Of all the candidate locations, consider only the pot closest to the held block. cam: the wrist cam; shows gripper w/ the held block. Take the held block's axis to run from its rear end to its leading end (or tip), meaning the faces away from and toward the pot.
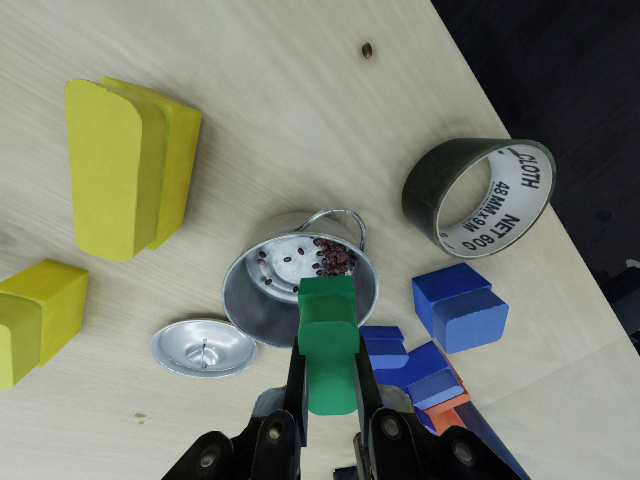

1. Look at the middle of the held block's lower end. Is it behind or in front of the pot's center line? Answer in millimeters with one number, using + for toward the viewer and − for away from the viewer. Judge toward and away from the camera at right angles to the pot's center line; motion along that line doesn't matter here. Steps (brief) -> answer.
Leading end at (328, 318), pot at (303, 302)
Gap along the axis ≈ 23.4 mm
Pushed straight in, it lands at (323, 293)
Its miss has a component of 6.3 px toward the viewer
Scale that way ≈ 0.94 px/mm
Offset = 6.3 / 0.94 = 6.7 mm
Answer: 6.7
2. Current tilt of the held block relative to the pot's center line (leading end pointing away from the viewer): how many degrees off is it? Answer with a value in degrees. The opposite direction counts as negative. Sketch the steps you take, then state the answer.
Leading end at (328, 318)
30 mm back along its center line: (330, 357)
If it were straight, that would be at (335, 364)
The difference has a component of 6.5 px toward the viewer
At about 1.08 px/mm, that's 6.5 / 1.08 = 6.0 mm
Its rear end leans asin(6.0 / 30) = 12° that way, so its leading end points away from the viewer
Answer: 12
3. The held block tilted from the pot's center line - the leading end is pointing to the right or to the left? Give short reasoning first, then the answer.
Leading end at (328, 318)
30 mm back along its center line: (330, 357)
If it were straight, that would be at (335, 364)
The difference has a component of 5.2 px to the left
At about 1.88 px/mm, that's 5.2 / 1.88 = 2.8 mm
Its rear end leans asin(2.8 / 30) = 5° that way, so its leading end points to the right
Answer: Right
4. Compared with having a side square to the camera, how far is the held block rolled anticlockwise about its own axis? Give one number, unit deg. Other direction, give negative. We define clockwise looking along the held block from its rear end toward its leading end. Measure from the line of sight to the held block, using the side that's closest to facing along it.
0
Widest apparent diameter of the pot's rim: 152 px
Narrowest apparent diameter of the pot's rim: 110 px
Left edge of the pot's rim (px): (227, 311)
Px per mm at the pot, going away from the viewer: 0.9
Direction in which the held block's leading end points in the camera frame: [0.00, -0.31, 0.95]
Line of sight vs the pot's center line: 46 deg
